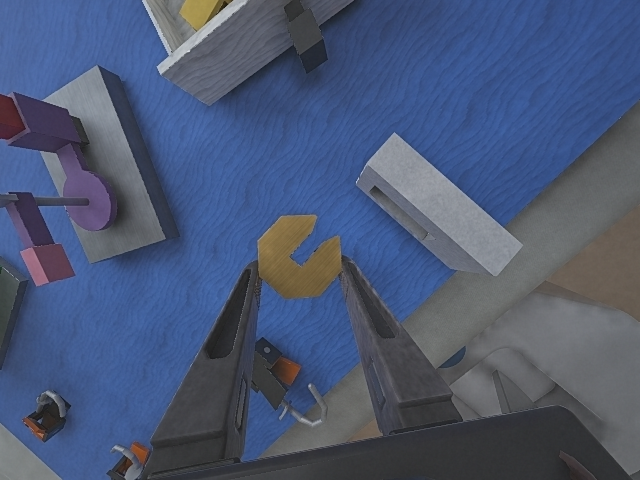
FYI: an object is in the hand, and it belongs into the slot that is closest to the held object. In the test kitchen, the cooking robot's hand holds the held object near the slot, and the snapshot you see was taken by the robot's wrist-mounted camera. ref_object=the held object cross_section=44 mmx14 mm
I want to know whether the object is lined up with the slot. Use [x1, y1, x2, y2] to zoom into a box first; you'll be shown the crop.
[190, 60, 460, 330]
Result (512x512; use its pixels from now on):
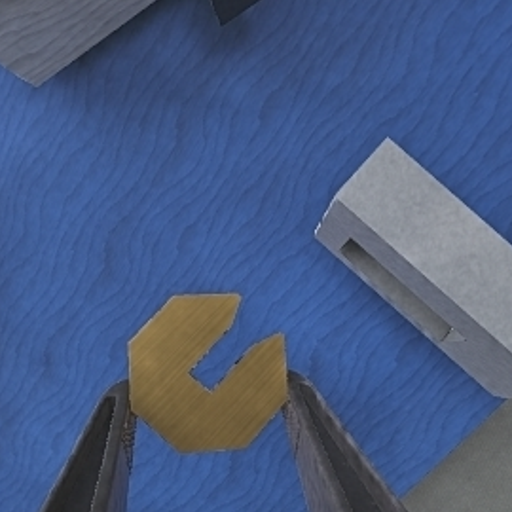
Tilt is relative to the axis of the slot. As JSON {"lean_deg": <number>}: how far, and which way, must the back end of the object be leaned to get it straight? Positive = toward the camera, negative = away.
{"lean_deg": -6}
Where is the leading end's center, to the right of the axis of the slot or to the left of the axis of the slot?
Left
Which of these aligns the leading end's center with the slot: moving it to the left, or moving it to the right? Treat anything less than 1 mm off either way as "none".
Right
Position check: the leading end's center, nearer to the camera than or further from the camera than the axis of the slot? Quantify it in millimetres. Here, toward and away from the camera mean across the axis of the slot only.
3.4 mm nearer
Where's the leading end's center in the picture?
[257, 317]
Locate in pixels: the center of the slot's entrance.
[398, 292]
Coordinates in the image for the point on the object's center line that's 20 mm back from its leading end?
[213, 366]
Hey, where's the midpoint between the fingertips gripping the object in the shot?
[209, 389]
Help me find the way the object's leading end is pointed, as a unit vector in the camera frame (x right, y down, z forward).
[0.66, -0.74, 0.14]
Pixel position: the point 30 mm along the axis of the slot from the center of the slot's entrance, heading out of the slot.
[334, 364]
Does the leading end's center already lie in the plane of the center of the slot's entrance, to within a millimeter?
No
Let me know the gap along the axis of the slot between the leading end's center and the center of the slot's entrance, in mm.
35.2
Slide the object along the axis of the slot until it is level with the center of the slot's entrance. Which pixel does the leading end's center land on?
[333, 233]
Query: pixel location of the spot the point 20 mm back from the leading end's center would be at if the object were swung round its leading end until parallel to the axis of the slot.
[213, 366]
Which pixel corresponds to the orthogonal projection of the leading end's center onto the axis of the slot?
[323, 377]
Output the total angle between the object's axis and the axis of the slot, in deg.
6
